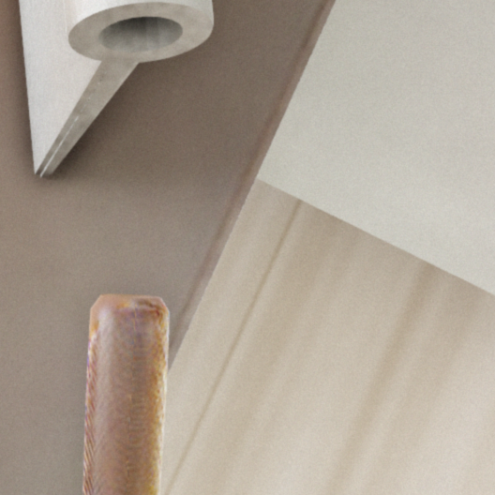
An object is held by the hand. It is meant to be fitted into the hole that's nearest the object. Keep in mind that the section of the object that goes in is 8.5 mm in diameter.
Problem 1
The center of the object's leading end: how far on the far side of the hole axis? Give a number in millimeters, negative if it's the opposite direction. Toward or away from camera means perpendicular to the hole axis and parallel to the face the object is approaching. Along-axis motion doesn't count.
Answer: 0
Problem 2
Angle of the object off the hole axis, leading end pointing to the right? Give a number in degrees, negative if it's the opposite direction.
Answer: +8
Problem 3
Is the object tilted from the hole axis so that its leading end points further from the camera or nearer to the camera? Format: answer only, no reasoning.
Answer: nearer
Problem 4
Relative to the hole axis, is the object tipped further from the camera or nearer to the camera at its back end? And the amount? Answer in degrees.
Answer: 8 deg further
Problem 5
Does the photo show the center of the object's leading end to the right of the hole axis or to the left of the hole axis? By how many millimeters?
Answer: 4 mm left
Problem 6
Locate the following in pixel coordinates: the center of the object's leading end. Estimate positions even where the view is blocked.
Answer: [130, 296]
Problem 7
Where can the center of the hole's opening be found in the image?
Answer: [140, 35]
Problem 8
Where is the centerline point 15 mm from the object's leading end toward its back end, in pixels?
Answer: [124, 435]
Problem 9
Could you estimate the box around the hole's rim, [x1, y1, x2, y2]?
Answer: [97, 16, 182, 52]
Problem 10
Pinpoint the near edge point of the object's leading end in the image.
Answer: [129, 298]
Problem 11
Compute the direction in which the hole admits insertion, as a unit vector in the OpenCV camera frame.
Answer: [-0.09, -0.99, 0.04]
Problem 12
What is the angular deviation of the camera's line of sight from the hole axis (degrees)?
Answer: 68
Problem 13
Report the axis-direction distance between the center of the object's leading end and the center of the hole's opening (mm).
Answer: 28
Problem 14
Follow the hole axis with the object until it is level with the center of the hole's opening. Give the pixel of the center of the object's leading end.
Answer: [106, 37]
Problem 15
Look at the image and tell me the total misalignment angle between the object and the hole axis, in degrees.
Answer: 11
